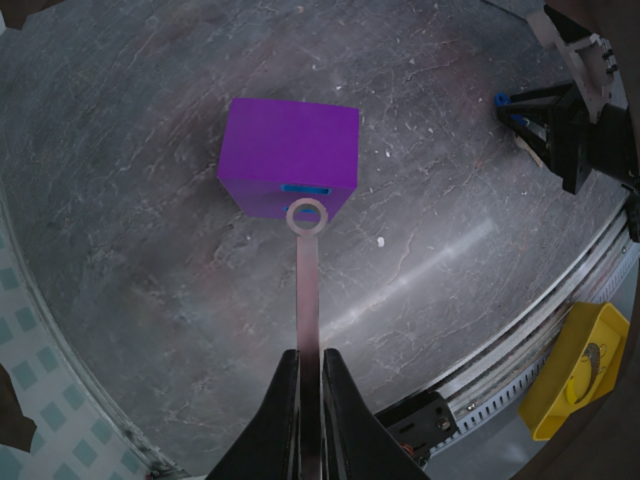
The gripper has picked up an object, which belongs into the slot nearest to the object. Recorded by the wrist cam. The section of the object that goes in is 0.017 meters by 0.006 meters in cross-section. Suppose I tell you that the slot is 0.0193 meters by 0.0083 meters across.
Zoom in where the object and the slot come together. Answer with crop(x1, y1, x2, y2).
crop(170, 130, 420, 380)
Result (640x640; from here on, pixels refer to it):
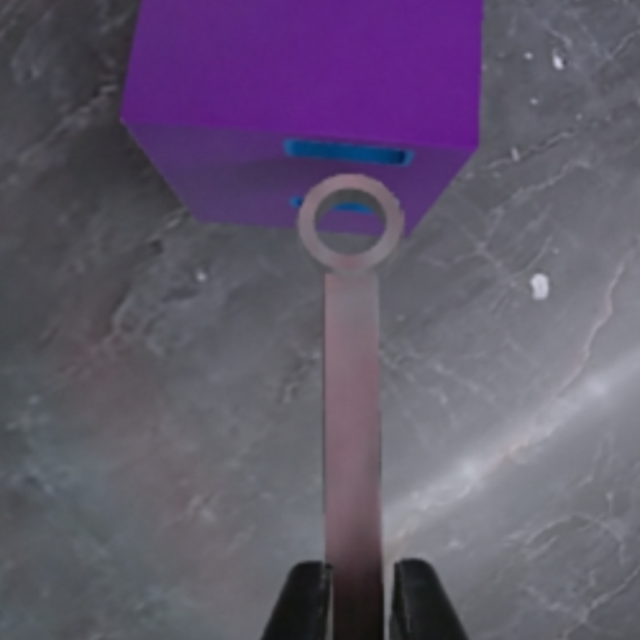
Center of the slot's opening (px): (348, 152)
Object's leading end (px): (349, 179)
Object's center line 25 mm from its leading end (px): (351, 330)
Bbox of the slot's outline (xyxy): [290, 140, 408, 164]
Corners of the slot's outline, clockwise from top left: (290, 140), (408, 151), (402, 164), (291, 154)
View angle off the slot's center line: 73°
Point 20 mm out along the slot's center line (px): (338, 271)
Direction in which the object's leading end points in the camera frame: [-0.02, -0.95, 0.30]
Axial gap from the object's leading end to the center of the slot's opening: 5.4 mm
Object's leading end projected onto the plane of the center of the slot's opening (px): (352, 147)

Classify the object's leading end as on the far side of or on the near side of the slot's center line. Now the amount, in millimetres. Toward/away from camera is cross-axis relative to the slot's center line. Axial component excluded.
3.1 mm to the near side

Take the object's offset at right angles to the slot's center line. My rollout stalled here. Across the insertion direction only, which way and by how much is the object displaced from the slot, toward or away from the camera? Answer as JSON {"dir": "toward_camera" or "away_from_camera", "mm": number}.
{"dir": "toward_camera", "mm": 3.1}

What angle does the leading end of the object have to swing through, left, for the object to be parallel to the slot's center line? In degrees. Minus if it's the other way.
-5

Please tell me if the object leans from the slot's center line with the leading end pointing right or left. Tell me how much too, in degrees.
5° left

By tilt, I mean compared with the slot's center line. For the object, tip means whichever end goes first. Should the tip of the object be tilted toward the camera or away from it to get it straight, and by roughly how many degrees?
Toward the camera, 11°

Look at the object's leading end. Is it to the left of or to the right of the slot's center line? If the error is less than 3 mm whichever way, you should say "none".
none
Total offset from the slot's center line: 3.2 mm
